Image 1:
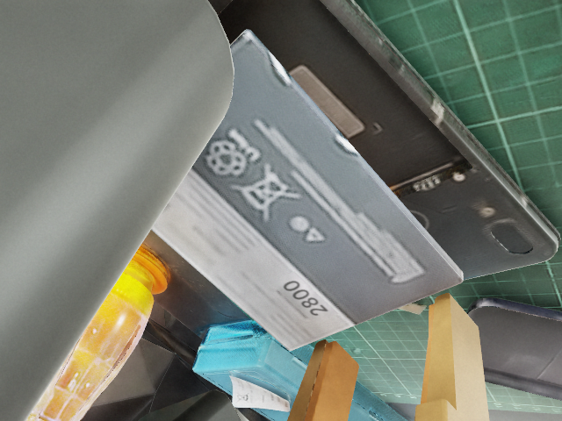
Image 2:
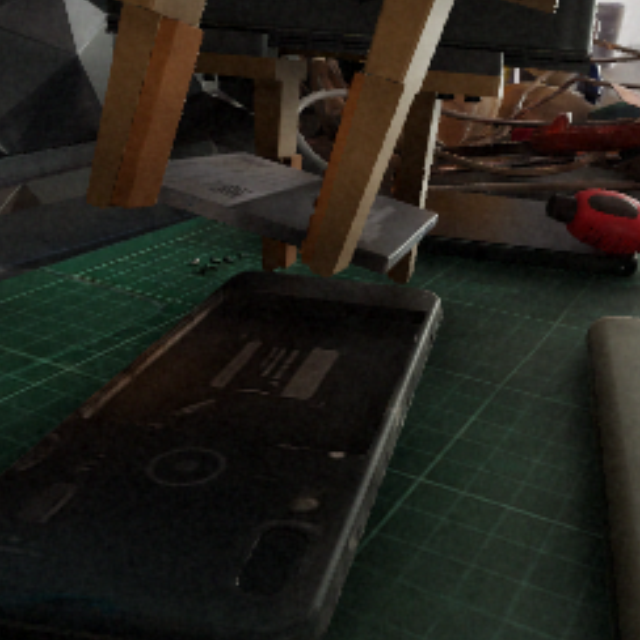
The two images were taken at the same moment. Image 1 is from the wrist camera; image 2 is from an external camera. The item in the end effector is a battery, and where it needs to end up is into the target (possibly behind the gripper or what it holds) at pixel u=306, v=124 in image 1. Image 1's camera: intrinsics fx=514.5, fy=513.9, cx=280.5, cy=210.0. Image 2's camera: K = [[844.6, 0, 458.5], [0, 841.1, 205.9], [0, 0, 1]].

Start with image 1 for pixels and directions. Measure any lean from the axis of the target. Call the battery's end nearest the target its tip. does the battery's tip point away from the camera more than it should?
yes
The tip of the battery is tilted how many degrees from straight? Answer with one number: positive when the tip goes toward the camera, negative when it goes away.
-14.1°
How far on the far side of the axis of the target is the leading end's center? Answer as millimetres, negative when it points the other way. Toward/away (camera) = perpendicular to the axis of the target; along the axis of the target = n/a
-3.0
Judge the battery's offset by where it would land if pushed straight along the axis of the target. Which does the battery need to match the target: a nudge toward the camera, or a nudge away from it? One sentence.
It needs a nudge away from the camera.
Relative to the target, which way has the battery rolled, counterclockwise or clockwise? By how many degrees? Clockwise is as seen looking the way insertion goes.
0.6° clockwise
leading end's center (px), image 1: (275, 219)
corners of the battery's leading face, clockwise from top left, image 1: (97, 169), (249, 26), (465, 273), (292, 342)
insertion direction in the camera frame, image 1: [0.28, -0.77, 0.58]
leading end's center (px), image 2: (298, 208)
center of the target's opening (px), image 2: (281, 355)
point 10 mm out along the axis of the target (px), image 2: (282, 318)
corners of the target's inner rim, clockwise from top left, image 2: (74, 416), (223, 287), (427, 311), (367, 456)
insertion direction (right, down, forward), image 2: [-0.08, 0.96, 0.25]
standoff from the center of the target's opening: 38.5 mm
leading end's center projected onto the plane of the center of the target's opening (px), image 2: (293, 355)
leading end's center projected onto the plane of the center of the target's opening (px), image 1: (312, 119)
